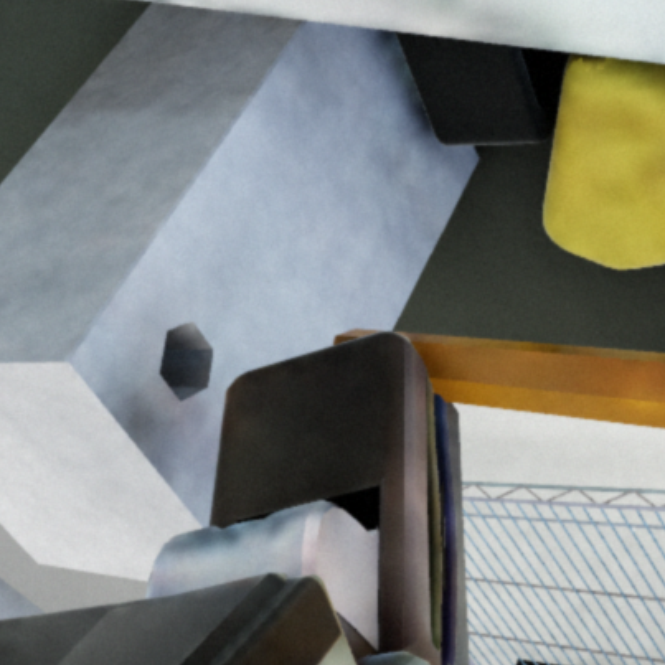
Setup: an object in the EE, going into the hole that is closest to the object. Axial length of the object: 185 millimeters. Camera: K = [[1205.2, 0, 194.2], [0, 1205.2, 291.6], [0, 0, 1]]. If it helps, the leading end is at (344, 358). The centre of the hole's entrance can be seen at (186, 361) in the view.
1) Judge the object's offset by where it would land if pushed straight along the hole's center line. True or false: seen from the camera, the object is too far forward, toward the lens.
True
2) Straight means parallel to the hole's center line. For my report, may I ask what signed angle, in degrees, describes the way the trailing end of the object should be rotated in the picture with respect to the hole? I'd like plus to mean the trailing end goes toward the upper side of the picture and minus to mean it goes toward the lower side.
+5°
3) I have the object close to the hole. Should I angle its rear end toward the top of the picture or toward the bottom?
Top
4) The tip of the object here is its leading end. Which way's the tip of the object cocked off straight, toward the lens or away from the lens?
Away
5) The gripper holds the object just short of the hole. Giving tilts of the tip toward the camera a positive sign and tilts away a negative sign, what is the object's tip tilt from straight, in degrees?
-3°
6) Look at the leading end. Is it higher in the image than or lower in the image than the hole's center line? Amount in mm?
higher, 0.1 mm
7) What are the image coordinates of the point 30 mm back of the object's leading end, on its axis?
(589, 382)
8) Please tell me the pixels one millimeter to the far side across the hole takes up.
5.1
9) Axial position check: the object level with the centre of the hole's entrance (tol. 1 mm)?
no
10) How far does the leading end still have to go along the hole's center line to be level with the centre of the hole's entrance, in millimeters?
29.0 mm
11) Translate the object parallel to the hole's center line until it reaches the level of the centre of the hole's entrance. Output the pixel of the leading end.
(162, 360)
